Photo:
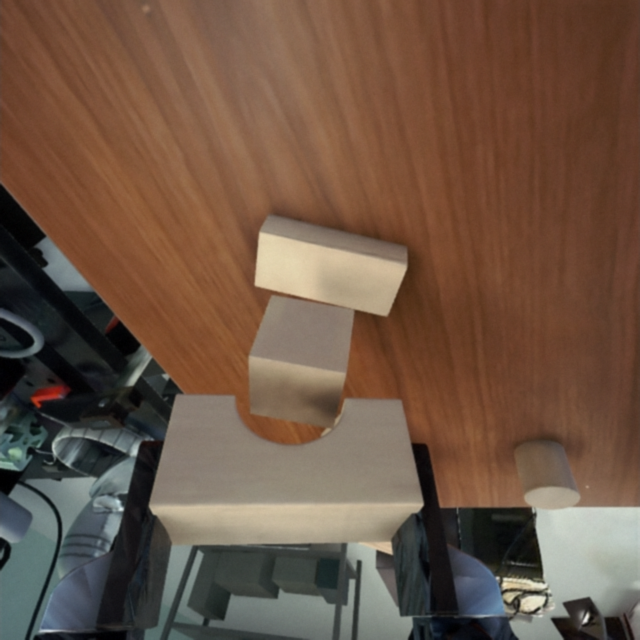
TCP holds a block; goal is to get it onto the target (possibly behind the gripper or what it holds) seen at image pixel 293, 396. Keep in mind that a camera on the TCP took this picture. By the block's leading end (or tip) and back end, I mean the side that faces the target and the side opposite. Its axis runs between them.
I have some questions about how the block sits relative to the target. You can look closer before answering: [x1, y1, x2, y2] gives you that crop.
[90, 270, 460, 640]
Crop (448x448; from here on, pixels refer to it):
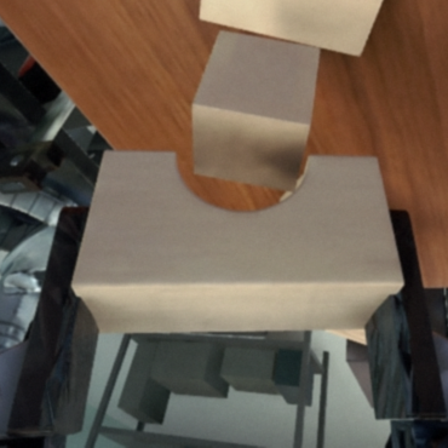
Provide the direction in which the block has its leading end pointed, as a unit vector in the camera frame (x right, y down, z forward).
[-0.04, -0.72, 0.69]
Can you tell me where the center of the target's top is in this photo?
(246, 152)
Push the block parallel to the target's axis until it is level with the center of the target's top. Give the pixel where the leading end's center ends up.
(248, 152)
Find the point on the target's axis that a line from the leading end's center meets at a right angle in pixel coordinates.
(239, 184)
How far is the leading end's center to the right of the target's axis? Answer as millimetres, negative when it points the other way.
0.5
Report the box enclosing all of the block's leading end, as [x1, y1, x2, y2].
[103, 148, 378, 213]
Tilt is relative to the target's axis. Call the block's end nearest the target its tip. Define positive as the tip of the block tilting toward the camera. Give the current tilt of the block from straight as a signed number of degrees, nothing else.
2
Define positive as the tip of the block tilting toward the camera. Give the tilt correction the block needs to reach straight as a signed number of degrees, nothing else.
-2
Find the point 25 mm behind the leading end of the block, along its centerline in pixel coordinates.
(239, 292)
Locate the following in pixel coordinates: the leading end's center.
(241, 184)
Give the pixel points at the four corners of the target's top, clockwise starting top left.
(189, 103), (312, 126), (295, 194), (191, 175)
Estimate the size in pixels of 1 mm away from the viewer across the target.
2.3
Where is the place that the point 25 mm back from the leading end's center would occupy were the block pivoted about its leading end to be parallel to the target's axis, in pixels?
(216, 288)
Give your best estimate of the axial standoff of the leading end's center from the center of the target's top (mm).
9.6 mm
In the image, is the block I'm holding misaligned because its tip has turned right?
No
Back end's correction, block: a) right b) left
b
